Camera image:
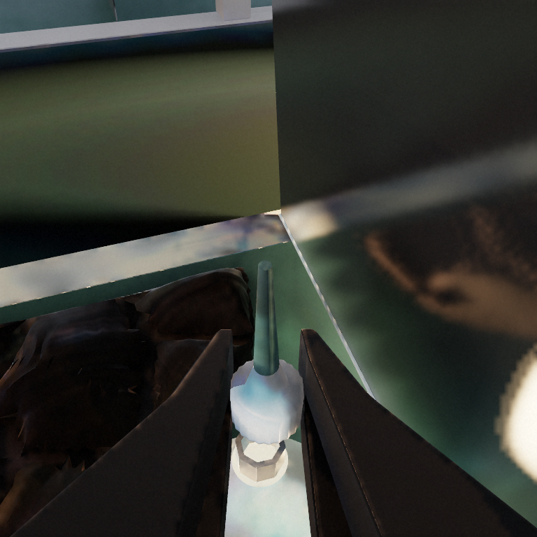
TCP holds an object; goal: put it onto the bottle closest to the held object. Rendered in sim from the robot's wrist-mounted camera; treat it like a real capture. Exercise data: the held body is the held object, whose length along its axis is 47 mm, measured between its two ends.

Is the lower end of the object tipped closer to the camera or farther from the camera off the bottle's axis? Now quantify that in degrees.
1.3 deg farther
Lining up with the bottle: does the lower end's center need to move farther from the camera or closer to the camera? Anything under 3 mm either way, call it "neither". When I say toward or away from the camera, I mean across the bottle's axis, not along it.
neither
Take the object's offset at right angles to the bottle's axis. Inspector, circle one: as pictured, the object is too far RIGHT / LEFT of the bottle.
Right
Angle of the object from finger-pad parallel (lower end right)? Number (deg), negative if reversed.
1.3
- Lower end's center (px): (266, 410)
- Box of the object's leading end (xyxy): [230, 379, 303, 445]
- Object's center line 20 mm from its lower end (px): (266, 360)
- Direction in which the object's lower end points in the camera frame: [0.01, 0.69, 0.72]
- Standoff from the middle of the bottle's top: 1.49 cm
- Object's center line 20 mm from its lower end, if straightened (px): (268, 358)
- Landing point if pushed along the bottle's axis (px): (265, 442)
